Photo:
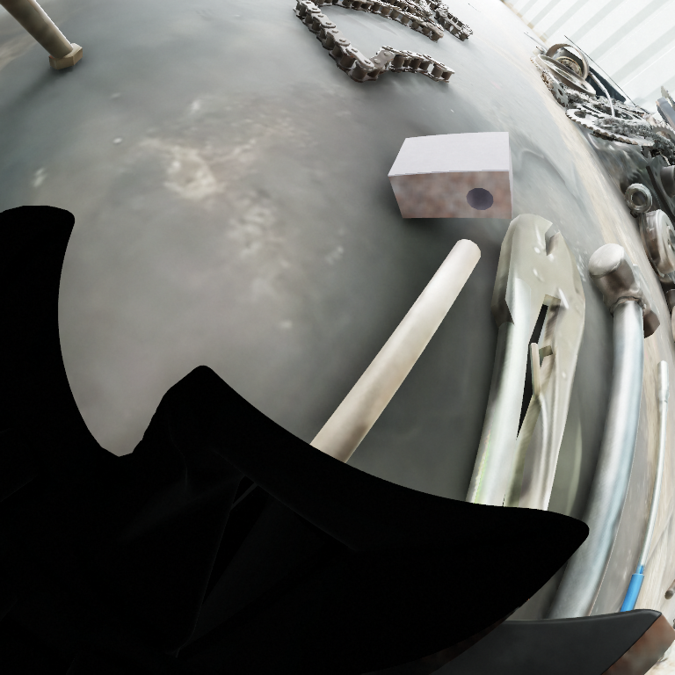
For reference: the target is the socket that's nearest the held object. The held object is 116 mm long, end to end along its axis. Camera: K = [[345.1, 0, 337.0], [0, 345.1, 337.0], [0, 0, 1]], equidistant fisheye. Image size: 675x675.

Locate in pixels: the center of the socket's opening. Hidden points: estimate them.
x=479, y=199

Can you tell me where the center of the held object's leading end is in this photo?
x=469, y=248

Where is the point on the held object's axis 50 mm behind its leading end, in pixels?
x=401, y=352

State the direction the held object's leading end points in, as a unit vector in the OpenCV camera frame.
[0.59, -0.71, 0.38]

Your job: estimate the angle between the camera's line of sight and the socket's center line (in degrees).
36 degrees

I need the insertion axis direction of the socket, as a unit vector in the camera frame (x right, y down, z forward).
[0.35, -0.84, 0.42]

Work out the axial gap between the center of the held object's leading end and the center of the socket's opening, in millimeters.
25.6 mm

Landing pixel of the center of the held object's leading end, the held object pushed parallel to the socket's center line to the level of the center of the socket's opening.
x=475, y=206

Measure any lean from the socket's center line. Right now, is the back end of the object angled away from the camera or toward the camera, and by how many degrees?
Toward the camera, 4 degrees

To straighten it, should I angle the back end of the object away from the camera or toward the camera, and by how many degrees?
Away from the camera, 4 degrees

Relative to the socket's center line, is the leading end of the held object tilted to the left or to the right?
Right

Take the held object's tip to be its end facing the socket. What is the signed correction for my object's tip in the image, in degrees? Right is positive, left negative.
-15°

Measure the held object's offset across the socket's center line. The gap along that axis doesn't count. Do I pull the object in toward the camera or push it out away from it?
Pull it in toward the camera, 4.1 mm.

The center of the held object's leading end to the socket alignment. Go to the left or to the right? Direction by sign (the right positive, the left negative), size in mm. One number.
1.3
